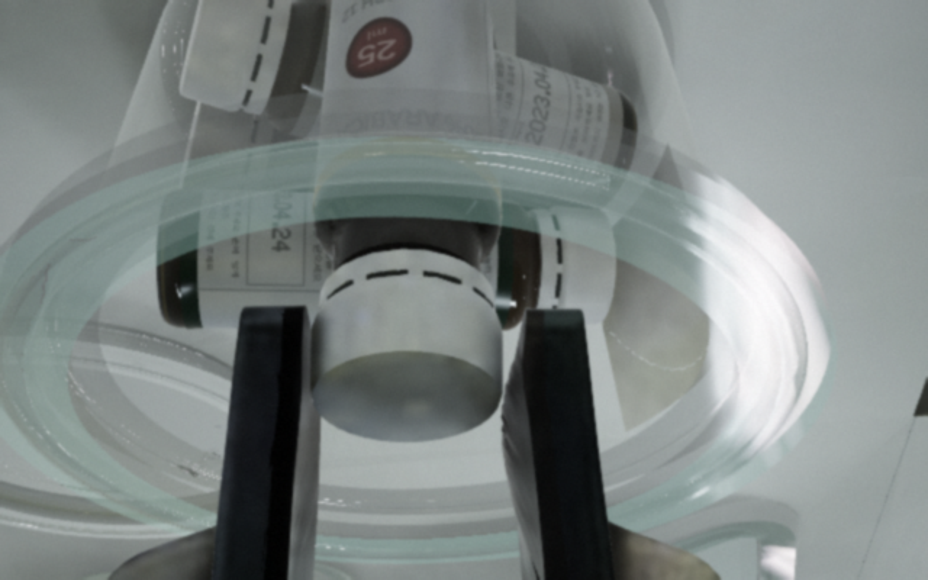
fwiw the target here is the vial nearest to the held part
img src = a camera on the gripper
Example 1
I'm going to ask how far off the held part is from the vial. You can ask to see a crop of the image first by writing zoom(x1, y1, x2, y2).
zoom(250, 160, 580, 490)
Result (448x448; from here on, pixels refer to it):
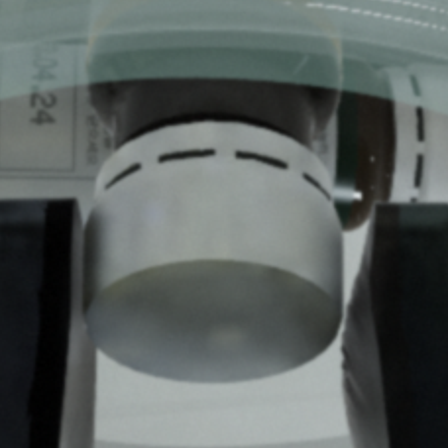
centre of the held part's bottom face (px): (214, 192)
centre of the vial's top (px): (212, 174)
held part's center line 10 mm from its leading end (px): (213, 291)
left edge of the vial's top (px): (110, 172)
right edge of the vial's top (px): (314, 176)
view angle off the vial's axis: 55°
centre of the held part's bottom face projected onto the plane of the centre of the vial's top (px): (214, 164)

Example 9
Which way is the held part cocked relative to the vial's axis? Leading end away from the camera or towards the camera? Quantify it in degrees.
0°

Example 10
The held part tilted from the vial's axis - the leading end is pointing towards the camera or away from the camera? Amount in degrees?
0°

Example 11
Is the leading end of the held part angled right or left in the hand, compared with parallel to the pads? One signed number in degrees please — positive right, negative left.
1

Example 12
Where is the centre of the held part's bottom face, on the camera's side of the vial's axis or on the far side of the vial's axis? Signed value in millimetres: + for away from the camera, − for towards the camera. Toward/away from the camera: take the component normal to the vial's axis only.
-1.6
